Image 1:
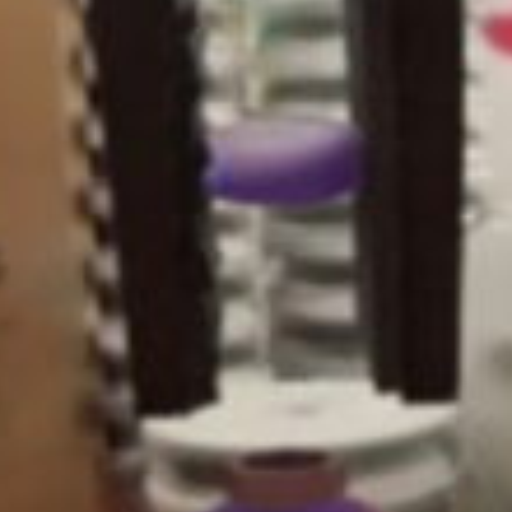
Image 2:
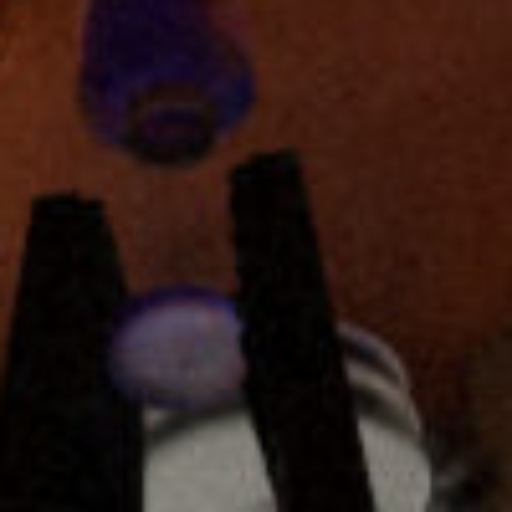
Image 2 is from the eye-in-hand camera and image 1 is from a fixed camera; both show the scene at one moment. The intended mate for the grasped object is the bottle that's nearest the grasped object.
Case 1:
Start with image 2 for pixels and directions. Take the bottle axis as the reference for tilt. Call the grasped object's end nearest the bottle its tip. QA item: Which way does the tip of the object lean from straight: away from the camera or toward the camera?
The tip leans 13° away from the camera.
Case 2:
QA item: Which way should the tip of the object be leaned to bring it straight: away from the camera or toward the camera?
The tip should be leaned 13° toward the camera.
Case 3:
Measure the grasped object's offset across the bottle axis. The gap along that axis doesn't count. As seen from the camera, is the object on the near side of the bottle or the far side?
far
